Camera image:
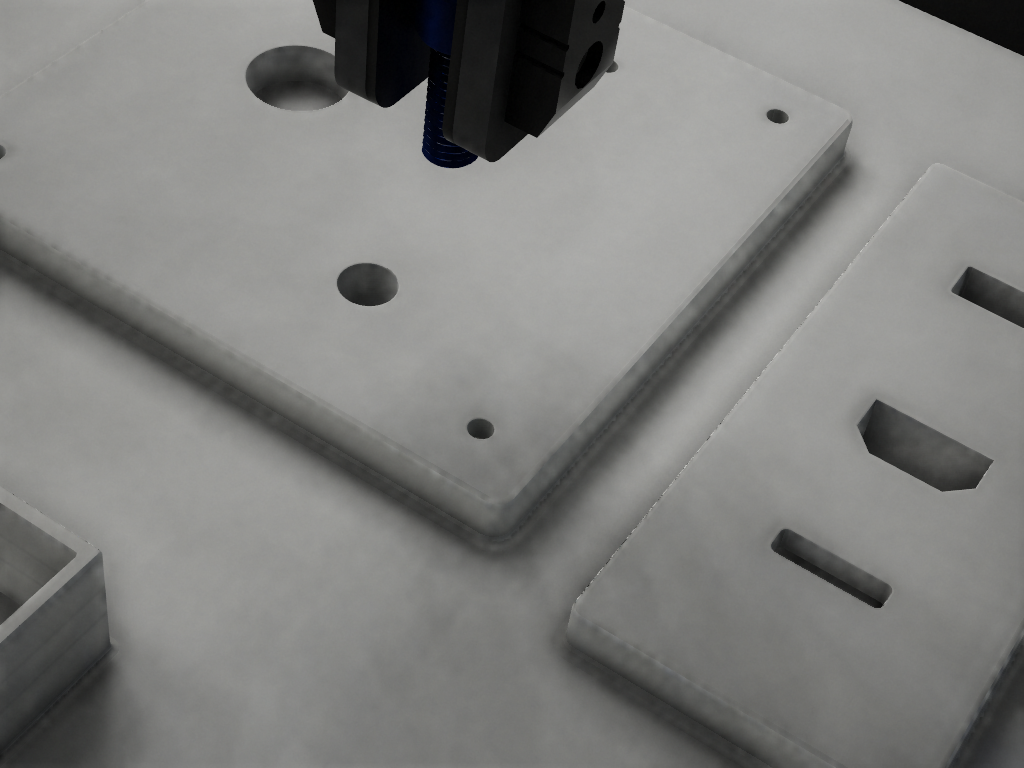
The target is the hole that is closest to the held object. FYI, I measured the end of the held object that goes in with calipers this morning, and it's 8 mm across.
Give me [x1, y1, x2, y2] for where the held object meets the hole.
[280, 80, 620, 420]
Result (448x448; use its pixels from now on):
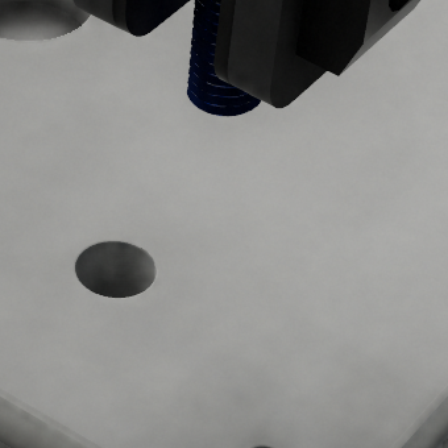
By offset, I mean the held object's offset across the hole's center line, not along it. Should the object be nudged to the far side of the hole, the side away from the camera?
No
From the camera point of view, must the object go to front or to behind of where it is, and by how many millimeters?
To front, 1 mm
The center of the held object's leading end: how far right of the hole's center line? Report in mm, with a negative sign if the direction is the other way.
10
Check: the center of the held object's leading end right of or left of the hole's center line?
Right
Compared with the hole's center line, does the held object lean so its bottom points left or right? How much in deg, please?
Right, 1°
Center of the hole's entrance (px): [115, 268]
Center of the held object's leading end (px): [225, 93]
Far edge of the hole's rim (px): [118, 241]
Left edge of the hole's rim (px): [75, 264]
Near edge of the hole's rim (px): [112, 296]
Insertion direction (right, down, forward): [-0.11, 0.68, 0.73]
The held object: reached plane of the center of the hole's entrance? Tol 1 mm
No
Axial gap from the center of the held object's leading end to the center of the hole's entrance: 26 mm
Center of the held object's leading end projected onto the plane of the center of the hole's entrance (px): [205, 270]
